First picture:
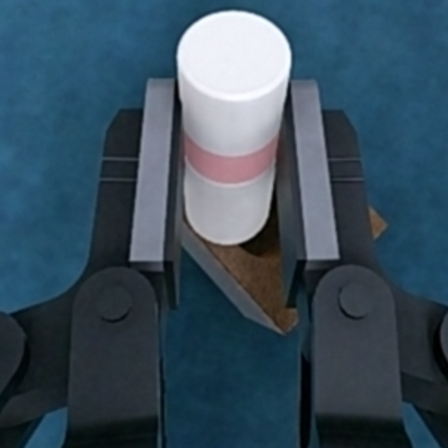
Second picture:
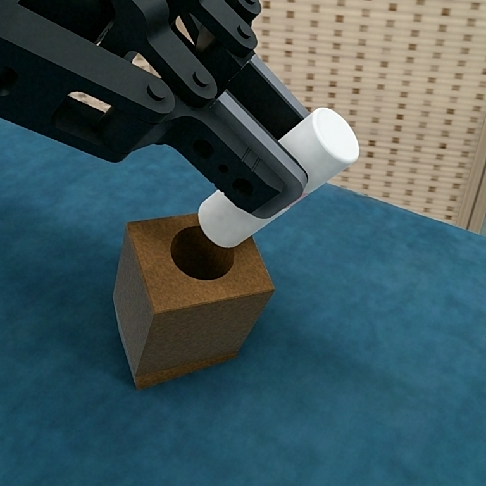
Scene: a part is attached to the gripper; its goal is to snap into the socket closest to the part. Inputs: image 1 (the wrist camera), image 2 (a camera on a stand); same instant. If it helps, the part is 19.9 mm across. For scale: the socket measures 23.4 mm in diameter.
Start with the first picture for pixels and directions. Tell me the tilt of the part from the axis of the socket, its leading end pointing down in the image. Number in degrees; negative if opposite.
+22
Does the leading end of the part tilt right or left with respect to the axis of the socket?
right
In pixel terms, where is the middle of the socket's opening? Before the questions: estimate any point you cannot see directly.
(271, 210)
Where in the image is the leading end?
(227, 206)
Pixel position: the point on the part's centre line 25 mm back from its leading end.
(229, 154)
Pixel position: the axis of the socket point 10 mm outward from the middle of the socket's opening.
(280, 207)
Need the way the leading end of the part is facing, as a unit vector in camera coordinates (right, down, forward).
[-0.06, 0.60, 0.80]
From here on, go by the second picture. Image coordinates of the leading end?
(219, 224)
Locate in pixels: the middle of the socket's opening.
(202, 252)
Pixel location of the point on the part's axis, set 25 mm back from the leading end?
(263, 190)
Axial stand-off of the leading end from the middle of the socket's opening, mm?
4.3 mm
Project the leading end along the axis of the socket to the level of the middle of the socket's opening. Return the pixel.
(216, 230)
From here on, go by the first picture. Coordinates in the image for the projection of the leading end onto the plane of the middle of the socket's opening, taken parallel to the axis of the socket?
(224, 207)
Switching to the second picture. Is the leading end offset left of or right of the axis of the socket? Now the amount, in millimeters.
2.0 mm right
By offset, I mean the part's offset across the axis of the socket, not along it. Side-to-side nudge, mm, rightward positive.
-2.0 mm
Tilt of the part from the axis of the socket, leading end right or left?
left
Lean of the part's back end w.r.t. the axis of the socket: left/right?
right
